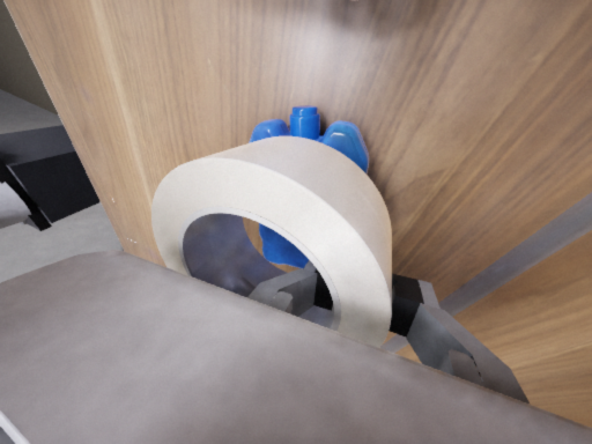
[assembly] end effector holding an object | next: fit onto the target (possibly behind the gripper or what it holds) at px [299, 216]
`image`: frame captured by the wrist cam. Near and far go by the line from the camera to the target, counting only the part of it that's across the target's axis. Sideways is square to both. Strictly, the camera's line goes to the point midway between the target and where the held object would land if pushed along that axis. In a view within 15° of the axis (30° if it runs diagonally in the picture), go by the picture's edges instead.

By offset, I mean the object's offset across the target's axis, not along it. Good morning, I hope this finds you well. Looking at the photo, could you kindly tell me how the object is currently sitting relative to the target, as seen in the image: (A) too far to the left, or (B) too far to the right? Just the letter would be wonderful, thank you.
B

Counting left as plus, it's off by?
-1.7 mm

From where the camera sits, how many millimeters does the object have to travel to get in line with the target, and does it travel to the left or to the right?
1.7 mm, to the left

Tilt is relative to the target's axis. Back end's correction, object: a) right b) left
a

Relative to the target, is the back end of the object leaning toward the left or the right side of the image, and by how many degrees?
Toward the left side, 4 degrees

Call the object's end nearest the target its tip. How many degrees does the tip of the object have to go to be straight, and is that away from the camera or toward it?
3°, toward the camera

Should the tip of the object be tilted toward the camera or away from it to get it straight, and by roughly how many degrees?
Toward the camera, 3°

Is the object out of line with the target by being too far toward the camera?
Yes

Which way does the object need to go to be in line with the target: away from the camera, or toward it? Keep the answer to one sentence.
It needs to go away from the camera.

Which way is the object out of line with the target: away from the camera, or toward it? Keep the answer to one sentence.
It is out of line toward the camera.
